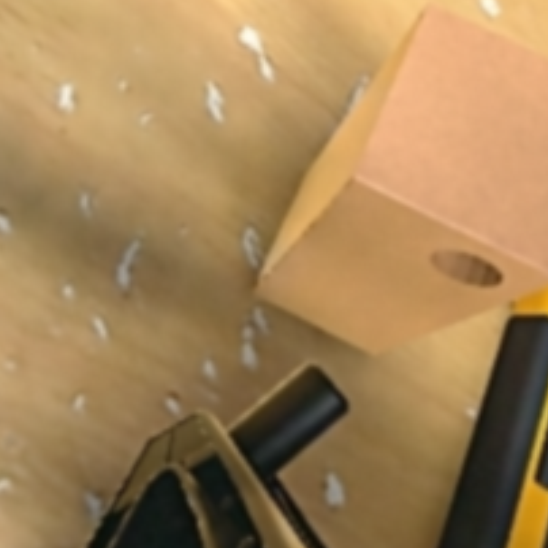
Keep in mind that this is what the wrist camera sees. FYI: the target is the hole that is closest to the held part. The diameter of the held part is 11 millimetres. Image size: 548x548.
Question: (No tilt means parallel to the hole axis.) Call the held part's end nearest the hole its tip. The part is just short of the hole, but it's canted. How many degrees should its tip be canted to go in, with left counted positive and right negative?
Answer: +28°

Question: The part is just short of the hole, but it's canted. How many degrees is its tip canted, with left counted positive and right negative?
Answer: -28°

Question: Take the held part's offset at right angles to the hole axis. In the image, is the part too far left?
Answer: Yes

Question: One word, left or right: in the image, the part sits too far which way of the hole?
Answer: left

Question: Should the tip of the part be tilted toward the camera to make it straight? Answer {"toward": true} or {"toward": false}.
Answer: {"toward": false}

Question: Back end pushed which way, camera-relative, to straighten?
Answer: Toward the camera.

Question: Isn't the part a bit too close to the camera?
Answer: No
